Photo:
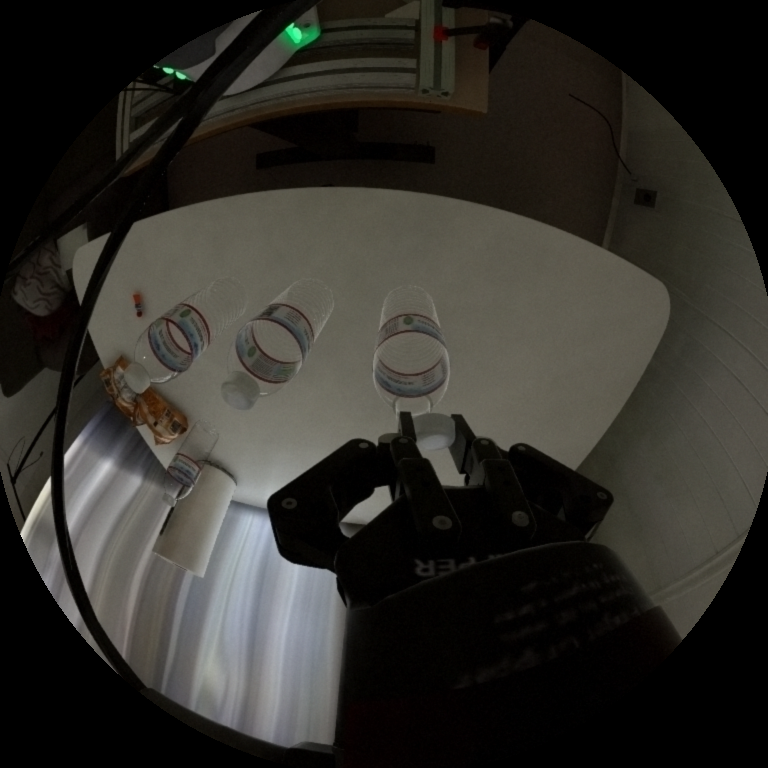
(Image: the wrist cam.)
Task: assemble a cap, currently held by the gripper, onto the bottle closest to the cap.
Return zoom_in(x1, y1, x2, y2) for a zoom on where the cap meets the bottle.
zoom_in(380, 330, 510, 460)
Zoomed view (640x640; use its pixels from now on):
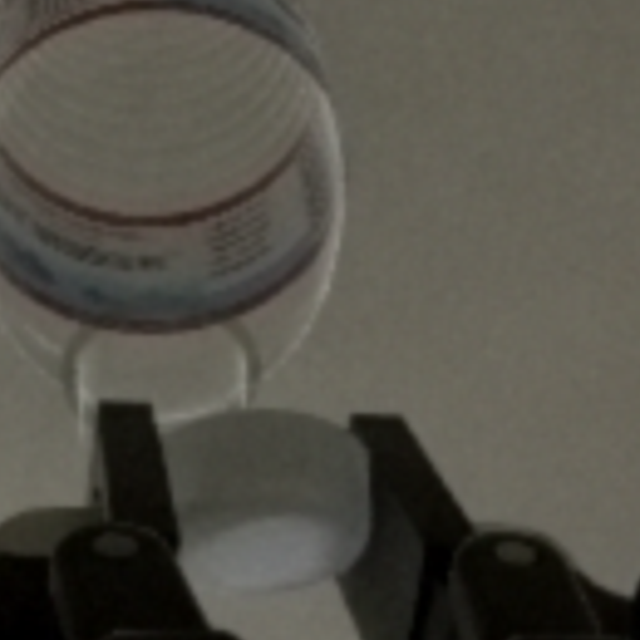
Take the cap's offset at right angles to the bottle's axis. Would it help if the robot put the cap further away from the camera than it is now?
Yes
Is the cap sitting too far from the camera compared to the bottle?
No
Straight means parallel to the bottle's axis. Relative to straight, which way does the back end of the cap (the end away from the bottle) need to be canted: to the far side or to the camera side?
Camera side
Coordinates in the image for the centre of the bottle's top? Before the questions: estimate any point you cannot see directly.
(163, 428)
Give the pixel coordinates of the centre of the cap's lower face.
(254, 468)
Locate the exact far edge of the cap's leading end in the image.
(255, 521)
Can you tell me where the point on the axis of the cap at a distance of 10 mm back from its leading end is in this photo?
(257, 540)
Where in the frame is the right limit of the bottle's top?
(249, 421)
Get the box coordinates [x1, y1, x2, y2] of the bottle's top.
[78, 364, 249, 486]
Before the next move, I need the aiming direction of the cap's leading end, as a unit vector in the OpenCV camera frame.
[0.05, -0.78, 0.62]
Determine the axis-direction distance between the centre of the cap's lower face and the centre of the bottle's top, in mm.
10.8 mm
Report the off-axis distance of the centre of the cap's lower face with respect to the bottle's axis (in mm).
11.4 mm
